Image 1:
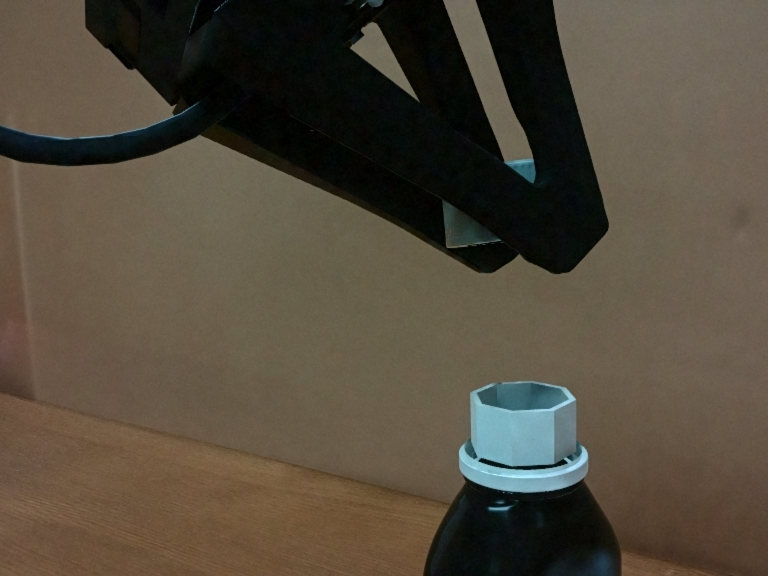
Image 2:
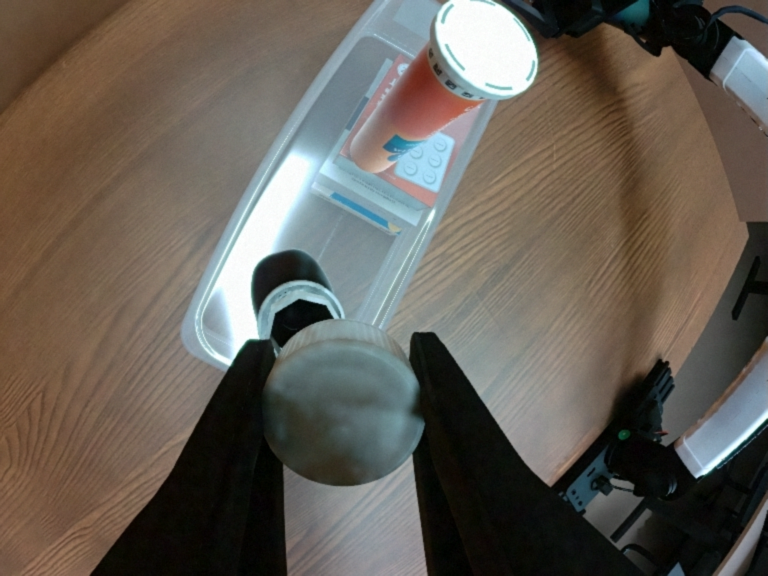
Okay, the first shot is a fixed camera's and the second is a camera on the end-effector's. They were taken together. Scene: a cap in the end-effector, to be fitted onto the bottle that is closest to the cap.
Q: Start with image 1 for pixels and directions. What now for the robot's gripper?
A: Tilt the cap's rear end 5.8 degrees right and 8.4 degrees closer to the camera, pivoting on its leading end. Shift the cap 1 mm right and 6 mm farther from the camera. Then push it straight on.
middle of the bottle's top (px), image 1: (522, 396)
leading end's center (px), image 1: (514, 240)
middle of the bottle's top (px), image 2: (304, 334)
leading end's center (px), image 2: (342, 388)
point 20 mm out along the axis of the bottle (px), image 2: (310, 351)
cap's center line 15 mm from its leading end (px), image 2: (342, 420)
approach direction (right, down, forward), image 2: [-0.28, -0.09, 0.96]
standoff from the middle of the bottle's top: 37 mm
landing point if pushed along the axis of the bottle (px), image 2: (321, 345)
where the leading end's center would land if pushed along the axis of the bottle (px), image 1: (516, 404)

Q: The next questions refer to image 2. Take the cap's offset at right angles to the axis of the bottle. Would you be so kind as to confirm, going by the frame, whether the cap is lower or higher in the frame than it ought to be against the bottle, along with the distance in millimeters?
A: Lower, 4 mm

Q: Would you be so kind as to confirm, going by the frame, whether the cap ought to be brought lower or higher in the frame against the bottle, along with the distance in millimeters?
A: Higher, 4 mm
